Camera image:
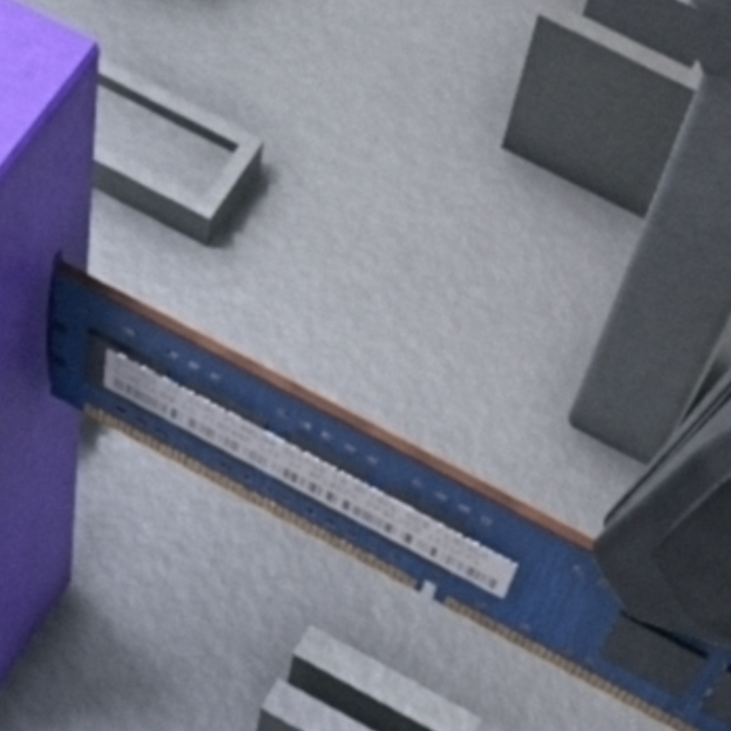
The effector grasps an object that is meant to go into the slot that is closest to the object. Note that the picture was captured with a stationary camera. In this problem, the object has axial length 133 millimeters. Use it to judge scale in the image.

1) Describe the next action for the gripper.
Shift the object 1 mm up in the image and 3 mm away from the camera. Then slide it straight in.
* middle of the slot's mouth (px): [54, 320]
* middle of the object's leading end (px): [55, 330]
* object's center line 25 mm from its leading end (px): [232, 423]
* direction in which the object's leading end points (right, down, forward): [-0.87, -0.46, 0.16]
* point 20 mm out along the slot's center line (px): [194, 394]
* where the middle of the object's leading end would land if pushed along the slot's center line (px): [46, 325]
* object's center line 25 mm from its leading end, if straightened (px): [231, 424]
